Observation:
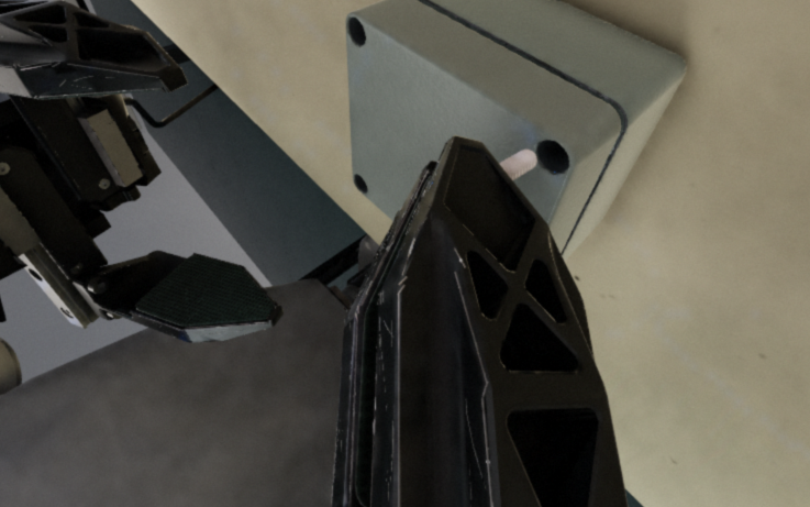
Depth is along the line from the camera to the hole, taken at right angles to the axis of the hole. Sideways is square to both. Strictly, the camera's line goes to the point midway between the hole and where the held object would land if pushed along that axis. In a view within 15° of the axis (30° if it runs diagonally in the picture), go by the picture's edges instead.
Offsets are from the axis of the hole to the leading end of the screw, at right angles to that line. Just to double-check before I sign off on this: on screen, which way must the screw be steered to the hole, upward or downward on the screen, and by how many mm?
Downward, 2.7 mm

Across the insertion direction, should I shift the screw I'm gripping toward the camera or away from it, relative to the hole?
I should shift it away from the camera.

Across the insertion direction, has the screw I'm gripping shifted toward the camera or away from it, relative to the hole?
It has shifted toward the camera.

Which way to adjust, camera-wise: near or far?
Far.

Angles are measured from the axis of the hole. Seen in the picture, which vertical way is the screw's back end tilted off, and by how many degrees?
Up, 5°
